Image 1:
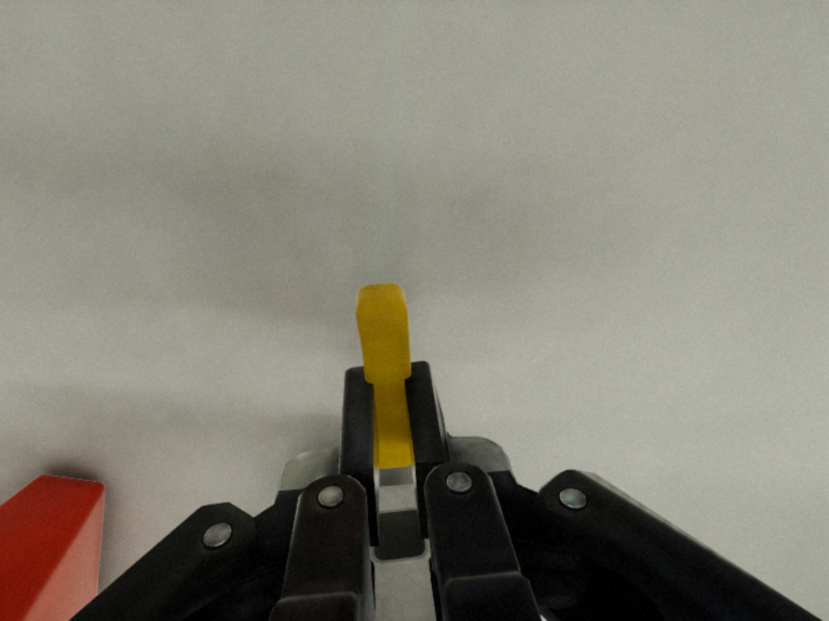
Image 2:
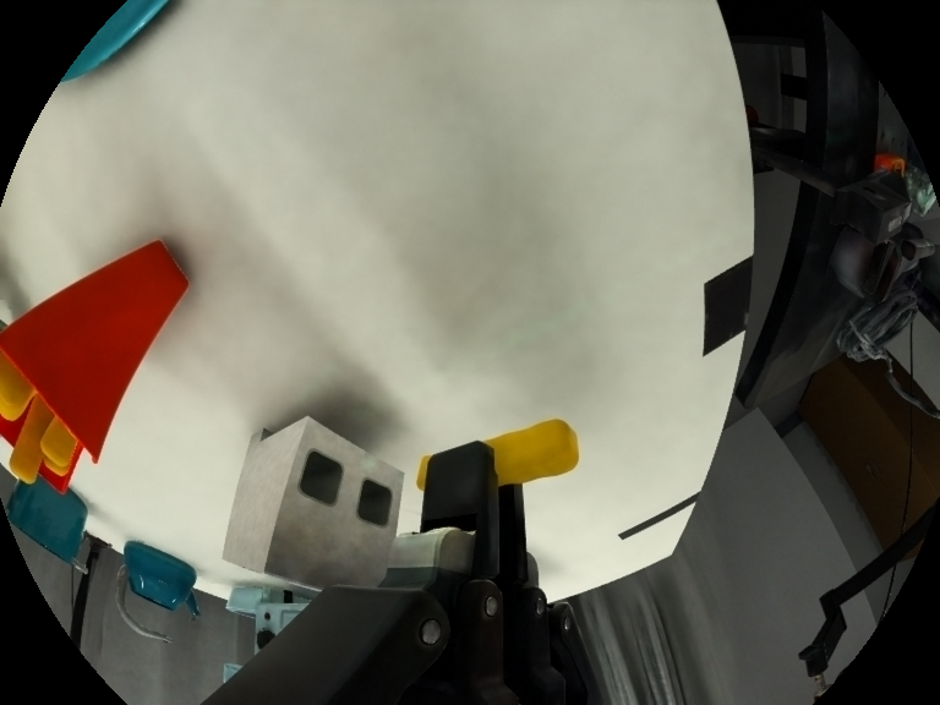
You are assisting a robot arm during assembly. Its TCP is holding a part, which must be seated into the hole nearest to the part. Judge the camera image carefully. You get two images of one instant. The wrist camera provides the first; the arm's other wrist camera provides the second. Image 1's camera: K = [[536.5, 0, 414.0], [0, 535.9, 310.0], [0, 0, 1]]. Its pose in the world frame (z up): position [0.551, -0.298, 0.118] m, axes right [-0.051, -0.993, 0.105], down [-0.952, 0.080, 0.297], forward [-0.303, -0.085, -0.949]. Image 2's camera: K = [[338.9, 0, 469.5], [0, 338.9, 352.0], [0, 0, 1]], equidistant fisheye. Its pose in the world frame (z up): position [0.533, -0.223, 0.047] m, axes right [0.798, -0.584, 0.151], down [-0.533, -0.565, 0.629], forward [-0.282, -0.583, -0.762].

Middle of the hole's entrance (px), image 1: [398, 534]
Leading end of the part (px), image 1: [393, 455]
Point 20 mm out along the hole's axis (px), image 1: [395, 485]
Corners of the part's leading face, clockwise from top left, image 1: [375, 440], [410, 438], [413, 470], [375, 473]
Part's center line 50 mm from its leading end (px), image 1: [379, 301]
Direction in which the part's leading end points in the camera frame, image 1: [0.04, 0.84, 0.54]
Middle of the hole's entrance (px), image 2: [375, 503]
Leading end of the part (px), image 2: [425, 477]
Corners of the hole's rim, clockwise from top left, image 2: [364, 476], [392, 490], [386, 528], [356, 516]
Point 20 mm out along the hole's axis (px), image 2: [413, 496]
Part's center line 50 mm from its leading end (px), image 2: [565, 444]
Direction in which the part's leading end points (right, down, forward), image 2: [-0.80, 0.36, 0.48]
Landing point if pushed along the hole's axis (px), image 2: [377, 488]
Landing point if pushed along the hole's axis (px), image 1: [397, 516]

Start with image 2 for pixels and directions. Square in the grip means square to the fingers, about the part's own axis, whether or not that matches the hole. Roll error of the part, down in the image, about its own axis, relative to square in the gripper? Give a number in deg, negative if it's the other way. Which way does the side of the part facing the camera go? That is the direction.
-2

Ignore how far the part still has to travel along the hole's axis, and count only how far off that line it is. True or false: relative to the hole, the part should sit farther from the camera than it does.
False

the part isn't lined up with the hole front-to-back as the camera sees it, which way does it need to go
forward, toward the camera

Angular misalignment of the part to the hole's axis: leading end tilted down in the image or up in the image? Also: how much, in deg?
Up, 2 deg

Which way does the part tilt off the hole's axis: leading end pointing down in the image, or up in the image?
Up

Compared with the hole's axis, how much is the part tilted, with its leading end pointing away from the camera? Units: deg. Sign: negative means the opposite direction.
+2

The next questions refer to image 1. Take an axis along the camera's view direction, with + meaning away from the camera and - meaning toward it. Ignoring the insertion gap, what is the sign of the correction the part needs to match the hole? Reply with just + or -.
-

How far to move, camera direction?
6.2 mm toward the camera.

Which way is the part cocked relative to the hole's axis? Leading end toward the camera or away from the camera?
Away
